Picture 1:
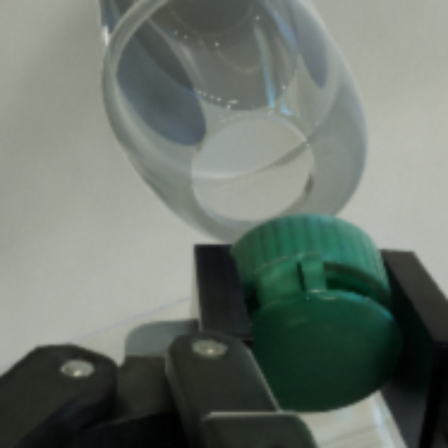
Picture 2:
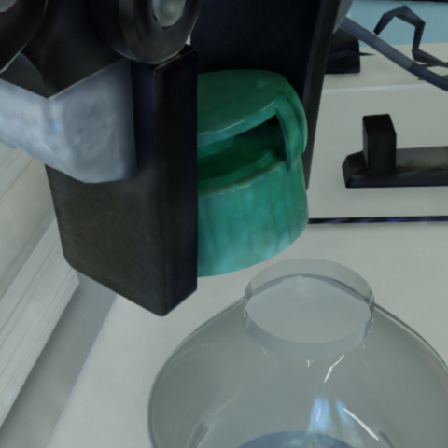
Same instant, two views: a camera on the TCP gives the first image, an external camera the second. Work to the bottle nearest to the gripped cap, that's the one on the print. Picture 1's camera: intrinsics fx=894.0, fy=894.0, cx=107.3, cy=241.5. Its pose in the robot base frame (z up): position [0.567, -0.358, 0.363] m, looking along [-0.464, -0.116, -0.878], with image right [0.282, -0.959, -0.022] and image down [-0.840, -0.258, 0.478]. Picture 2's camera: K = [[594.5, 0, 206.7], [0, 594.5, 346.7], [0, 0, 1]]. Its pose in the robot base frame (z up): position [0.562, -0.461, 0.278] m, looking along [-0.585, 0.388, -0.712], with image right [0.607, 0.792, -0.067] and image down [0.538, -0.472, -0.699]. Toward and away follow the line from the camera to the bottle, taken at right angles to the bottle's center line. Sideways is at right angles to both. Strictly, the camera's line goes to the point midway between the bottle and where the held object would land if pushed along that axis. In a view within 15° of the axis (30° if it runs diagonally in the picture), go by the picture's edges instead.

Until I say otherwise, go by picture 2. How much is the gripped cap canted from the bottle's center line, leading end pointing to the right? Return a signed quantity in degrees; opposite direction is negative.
9
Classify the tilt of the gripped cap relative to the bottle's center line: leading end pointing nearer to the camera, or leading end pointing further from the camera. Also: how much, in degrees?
nearer, 6°
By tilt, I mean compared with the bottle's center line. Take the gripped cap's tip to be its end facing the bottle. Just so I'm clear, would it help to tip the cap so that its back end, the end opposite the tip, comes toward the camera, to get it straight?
Yes
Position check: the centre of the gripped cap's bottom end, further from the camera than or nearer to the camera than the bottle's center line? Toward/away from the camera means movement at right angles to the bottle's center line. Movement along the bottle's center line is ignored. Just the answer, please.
further
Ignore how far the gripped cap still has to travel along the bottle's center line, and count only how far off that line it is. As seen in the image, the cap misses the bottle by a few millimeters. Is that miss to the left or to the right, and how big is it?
To the left, 15.4 mm
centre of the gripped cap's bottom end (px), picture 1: (299, 276)
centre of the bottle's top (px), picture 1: (250, 167)
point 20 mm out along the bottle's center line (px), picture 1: (264, 213)
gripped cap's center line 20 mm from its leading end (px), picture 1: (315, 356)
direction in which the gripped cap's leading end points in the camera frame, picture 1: [0.03, -0.63, 0.77]
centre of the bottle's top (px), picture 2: (307, 314)
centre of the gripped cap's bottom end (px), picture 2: (218, 228)
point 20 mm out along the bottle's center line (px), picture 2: (313, 223)
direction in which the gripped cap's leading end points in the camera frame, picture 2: [0.21, 0.77, 0.61]
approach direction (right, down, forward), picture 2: [0.07, 0.70, 0.71]
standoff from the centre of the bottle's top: 18.9 mm
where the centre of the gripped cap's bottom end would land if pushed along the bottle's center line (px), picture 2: (224, 312)
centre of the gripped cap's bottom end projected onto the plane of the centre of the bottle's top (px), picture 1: (283, 228)
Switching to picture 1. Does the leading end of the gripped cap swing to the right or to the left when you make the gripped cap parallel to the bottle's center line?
left
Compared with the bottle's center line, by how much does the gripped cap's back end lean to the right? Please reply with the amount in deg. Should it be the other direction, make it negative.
-4
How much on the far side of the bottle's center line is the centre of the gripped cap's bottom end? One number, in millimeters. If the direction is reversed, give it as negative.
15.2
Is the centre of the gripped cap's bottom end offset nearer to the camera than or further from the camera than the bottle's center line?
further
